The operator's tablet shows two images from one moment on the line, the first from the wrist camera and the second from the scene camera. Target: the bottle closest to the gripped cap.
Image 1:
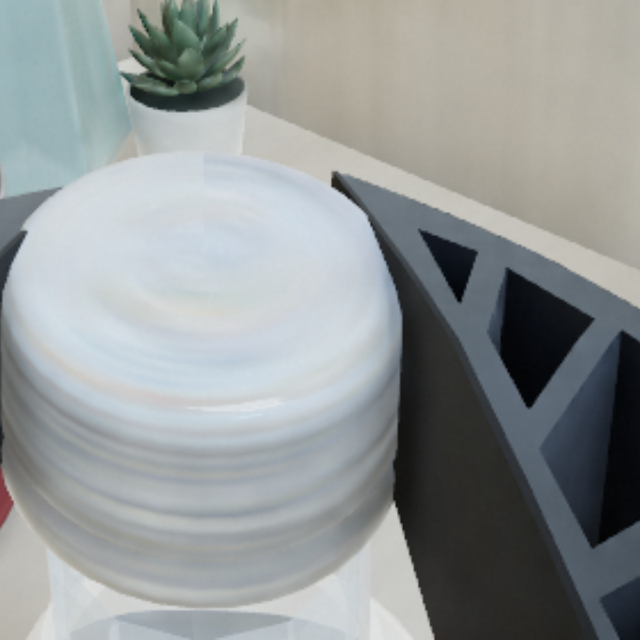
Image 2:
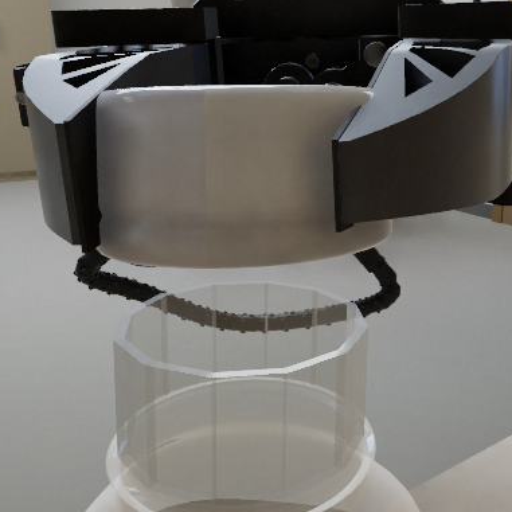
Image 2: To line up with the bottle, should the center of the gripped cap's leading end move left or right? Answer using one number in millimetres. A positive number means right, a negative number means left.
0

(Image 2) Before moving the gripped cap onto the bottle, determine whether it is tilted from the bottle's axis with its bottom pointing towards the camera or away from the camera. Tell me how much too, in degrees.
5° towards

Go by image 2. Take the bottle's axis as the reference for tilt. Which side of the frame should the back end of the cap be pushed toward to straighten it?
Right

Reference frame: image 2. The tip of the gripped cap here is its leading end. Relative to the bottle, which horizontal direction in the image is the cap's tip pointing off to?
Right

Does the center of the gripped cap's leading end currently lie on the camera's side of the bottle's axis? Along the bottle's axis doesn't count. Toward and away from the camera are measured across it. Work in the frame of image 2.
No

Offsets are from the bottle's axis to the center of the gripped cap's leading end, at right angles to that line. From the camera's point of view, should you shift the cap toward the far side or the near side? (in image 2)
The near side
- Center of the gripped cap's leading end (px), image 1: (199, 421)
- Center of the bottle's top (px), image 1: (203, 500)
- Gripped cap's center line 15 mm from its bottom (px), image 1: (201, 302)
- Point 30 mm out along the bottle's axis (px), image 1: (191, 255)
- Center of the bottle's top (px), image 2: (245, 320)
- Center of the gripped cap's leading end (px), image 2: (248, 236)
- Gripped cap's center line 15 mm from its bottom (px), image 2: (244, 131)
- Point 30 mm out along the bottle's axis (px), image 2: (245, 109)
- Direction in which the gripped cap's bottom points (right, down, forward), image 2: [0.02, 0.99, 0.11]
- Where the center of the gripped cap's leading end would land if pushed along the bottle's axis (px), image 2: (247, 315)
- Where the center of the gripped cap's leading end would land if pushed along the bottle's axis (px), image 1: (203, 515)
